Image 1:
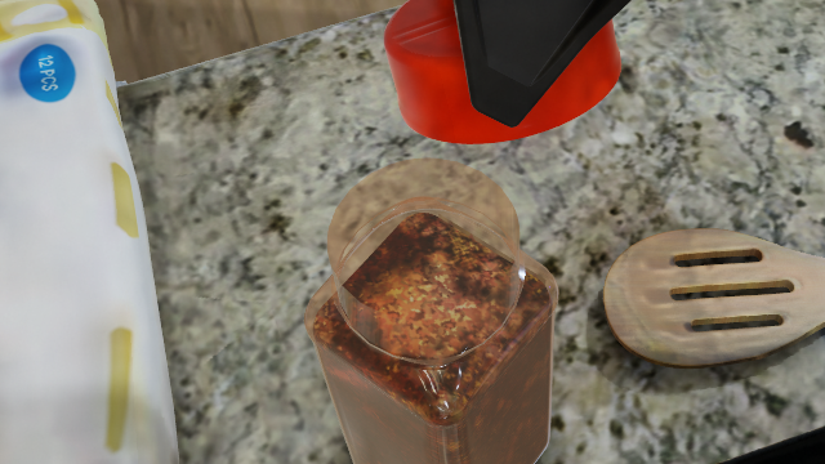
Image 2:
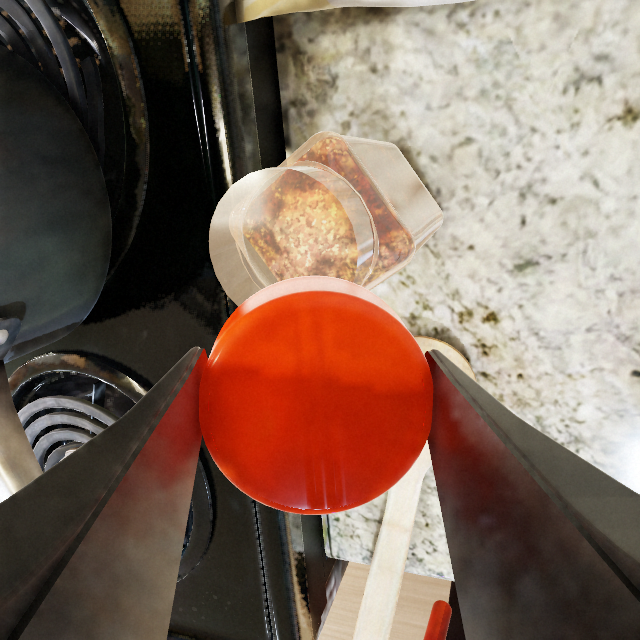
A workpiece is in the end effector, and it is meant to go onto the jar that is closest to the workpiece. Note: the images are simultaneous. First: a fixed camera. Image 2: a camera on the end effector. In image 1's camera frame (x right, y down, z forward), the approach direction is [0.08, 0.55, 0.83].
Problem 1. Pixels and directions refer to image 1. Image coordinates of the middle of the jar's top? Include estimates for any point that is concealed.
(423,234)
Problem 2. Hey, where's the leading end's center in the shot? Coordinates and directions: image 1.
(509,84)
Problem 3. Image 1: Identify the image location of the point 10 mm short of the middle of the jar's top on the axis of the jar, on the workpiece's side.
(420,212)
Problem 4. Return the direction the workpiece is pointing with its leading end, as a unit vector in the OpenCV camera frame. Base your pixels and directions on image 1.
[0.24, 0.80, 0.55]
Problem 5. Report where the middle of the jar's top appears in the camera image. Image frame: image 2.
(279,251)
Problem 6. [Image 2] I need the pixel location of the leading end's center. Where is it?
(313,379)
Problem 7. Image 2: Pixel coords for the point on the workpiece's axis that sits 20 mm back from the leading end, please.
(318,408)
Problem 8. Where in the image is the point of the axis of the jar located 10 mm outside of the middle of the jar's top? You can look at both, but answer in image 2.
(265,257)
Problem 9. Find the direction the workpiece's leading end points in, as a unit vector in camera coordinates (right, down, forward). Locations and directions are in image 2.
[-0.06, -0.22, 0.97]
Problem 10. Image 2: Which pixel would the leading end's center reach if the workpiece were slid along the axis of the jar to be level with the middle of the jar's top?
(342,347)
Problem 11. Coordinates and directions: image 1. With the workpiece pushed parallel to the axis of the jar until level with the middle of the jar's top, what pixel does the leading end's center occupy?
(509,147)
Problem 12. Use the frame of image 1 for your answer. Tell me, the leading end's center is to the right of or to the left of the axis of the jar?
Right
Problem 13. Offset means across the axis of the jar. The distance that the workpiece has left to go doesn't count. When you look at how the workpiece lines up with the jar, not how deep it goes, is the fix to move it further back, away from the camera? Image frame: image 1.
No
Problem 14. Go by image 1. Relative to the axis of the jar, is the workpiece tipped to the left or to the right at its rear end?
Left
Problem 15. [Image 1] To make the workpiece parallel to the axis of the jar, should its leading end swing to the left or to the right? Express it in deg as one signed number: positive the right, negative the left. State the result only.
-9
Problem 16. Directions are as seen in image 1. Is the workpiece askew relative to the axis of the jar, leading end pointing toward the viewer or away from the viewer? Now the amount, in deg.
Toward, 22 deg
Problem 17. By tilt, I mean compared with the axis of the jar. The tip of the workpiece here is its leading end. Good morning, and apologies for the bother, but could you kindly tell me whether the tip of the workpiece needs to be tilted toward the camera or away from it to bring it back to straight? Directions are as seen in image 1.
Away
